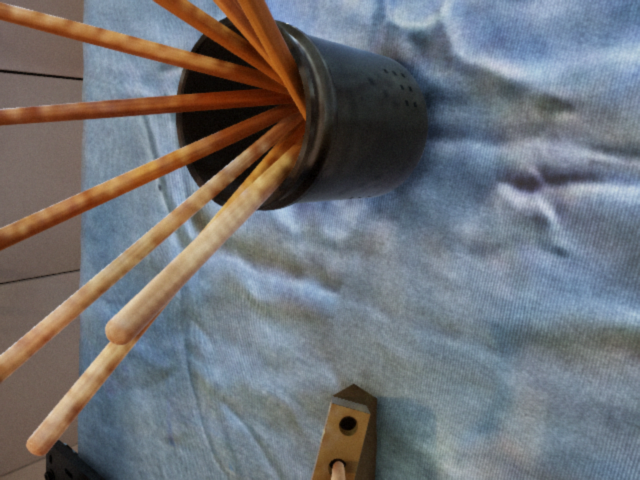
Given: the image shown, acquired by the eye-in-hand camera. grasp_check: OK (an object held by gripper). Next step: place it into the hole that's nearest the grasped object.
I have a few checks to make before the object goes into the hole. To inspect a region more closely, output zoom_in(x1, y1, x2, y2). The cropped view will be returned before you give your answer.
zoom_in(290, 380, 390, 480)
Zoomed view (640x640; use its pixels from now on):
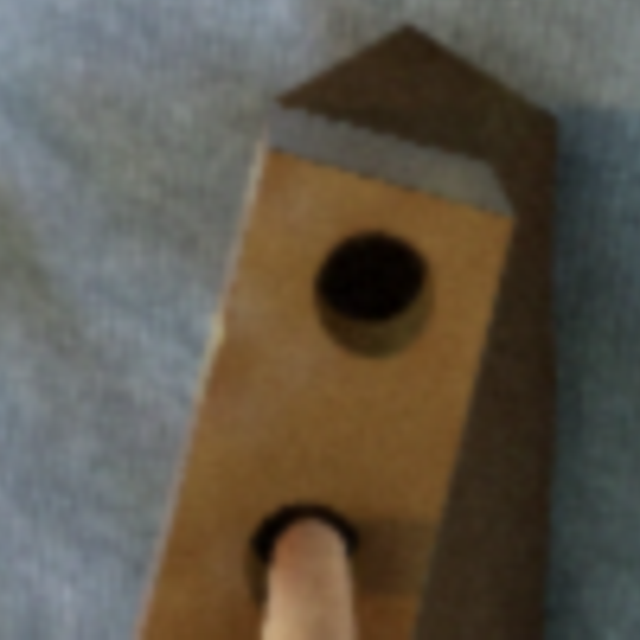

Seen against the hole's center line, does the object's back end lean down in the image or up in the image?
Up

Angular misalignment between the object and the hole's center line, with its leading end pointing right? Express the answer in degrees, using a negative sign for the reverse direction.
0
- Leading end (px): (310, 556)
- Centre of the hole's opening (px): (305, 567)
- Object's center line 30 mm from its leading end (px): (309, 622)
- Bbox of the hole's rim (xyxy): [244, 503, 367, 632]
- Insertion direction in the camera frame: [0.02, 0.18, 0.98]
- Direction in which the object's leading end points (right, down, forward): [0.03, 0.24, 0.97]

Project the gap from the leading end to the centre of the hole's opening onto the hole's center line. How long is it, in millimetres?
Can't tell exactly when looking along the axis: probably 0 to 27 mm. A side view would settle it.
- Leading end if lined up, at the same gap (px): (305, 570)
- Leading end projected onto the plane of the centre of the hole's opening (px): (310, 554)
